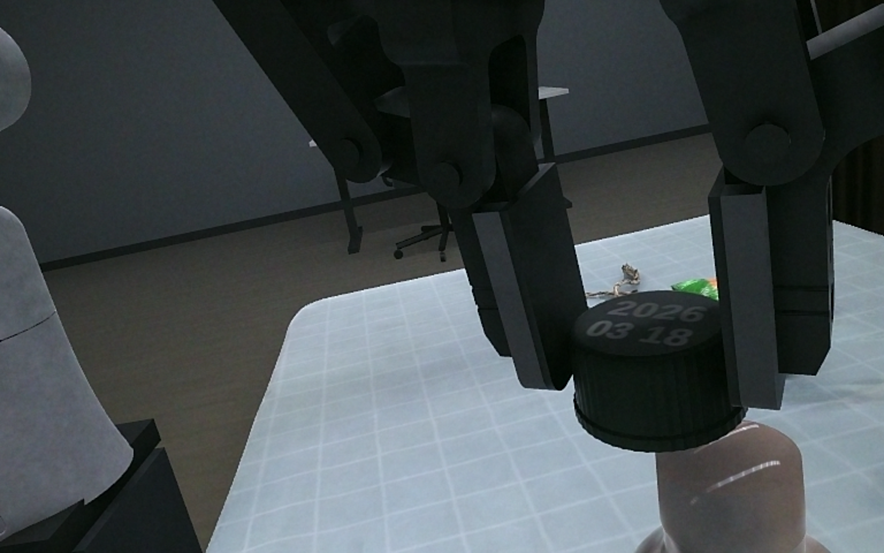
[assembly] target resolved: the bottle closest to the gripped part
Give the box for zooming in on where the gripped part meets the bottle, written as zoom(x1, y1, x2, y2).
zoom(380, 113, 820, 553)
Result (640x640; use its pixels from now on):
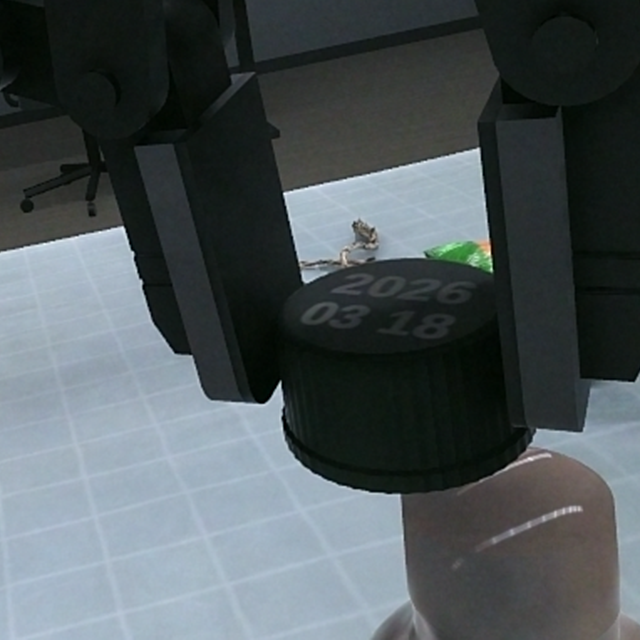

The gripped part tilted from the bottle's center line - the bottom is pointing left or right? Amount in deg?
1° right

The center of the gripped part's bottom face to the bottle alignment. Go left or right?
right

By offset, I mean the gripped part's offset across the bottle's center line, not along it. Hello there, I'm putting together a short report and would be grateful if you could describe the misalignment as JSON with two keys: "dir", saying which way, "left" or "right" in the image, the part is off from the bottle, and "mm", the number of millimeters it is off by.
{"dir": "left", "mm": 11}

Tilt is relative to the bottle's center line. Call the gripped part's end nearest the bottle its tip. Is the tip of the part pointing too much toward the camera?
No

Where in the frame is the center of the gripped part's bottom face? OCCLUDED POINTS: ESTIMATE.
x=405, y=421

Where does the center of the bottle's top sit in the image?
x=503, y=495

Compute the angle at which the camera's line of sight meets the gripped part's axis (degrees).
57

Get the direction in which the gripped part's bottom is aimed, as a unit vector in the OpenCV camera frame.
[0.22, 0.91, 0.34]

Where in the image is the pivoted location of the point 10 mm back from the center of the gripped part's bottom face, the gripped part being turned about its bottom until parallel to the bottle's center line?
x=397, y=349

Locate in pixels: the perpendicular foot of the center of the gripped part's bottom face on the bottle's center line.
x=496, y=418
